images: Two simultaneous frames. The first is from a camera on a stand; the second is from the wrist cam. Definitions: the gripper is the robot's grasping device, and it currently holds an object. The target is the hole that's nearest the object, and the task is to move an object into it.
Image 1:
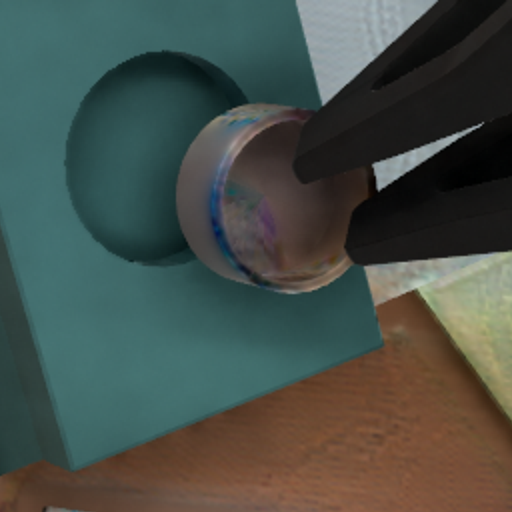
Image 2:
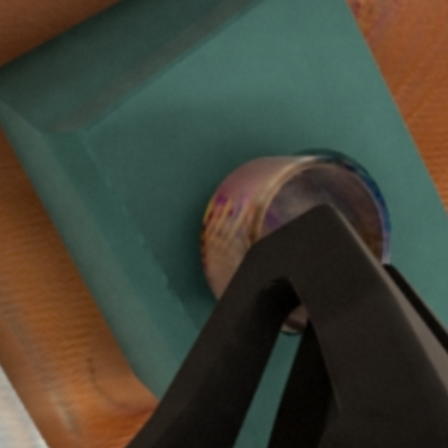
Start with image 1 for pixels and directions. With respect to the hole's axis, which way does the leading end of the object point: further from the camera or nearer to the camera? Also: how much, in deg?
0°
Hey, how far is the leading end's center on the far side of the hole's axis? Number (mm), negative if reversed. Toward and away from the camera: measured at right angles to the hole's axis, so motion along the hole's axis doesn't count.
13.4
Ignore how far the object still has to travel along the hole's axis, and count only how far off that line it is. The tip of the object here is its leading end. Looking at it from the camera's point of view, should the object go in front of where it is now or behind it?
front
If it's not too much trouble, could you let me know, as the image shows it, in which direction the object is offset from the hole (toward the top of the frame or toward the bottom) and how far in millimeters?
Toward the bottom of the frame, 2.4 mm
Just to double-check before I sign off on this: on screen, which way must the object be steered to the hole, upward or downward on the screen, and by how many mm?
Upward, 2.4 mm
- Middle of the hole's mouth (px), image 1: (165, 159)
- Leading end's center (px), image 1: (258, 193)
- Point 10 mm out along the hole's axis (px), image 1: (193, 164)
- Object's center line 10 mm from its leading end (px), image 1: (288, 199)
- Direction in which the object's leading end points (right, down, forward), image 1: [-0.41, -0.13, 0.90]
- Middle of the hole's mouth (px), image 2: (318, 245)
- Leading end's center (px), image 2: (272, 242)
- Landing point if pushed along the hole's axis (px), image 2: (251, 240)
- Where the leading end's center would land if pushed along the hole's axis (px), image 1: (241, 190)
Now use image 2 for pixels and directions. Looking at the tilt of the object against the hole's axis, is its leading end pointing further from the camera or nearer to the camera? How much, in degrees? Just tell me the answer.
0°
